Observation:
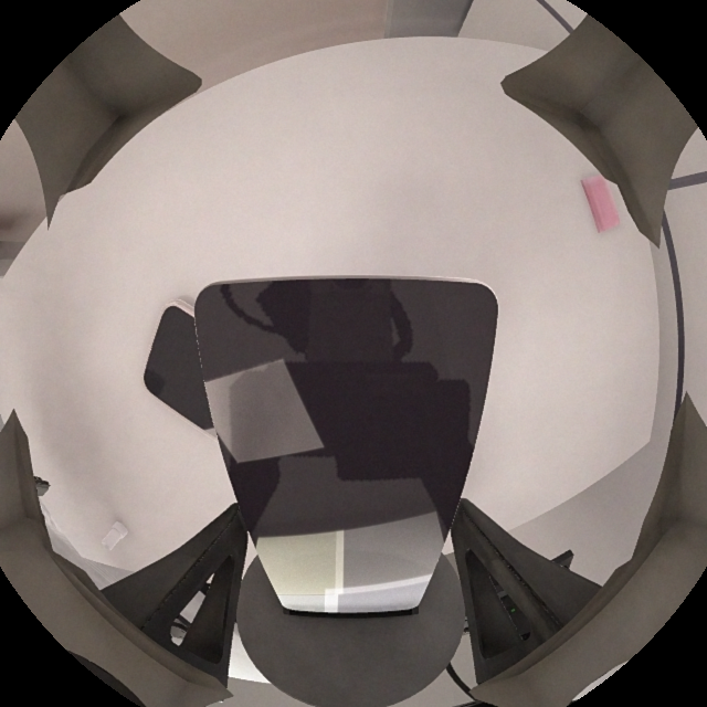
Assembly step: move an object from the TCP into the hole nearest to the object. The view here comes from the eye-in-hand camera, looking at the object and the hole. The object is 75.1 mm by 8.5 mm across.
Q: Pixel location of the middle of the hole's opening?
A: (350, 609)

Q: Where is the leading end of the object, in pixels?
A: (350, 606)

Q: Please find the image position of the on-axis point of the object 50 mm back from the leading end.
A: (349, 568)

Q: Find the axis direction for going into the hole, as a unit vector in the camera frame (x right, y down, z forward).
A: [-0.01, 0.83, 0.56]

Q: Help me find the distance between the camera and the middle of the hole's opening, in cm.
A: 18.5 cm

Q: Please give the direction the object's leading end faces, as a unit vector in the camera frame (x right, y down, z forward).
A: [0.00, 0.95, 0.31]

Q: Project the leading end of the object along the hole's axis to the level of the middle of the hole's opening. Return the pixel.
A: (350, 607)

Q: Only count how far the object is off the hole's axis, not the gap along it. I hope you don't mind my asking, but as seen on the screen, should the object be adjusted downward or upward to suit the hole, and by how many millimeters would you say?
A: Downward, 2 mm

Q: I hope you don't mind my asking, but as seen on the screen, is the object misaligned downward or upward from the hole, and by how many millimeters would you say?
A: Upward, 2 mm

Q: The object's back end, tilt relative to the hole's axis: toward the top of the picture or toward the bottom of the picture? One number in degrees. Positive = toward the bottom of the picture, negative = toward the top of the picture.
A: -16

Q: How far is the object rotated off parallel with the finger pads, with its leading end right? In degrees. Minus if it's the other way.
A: 0

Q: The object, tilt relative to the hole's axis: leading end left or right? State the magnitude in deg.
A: right, 1°

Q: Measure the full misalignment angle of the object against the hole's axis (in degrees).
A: 16°
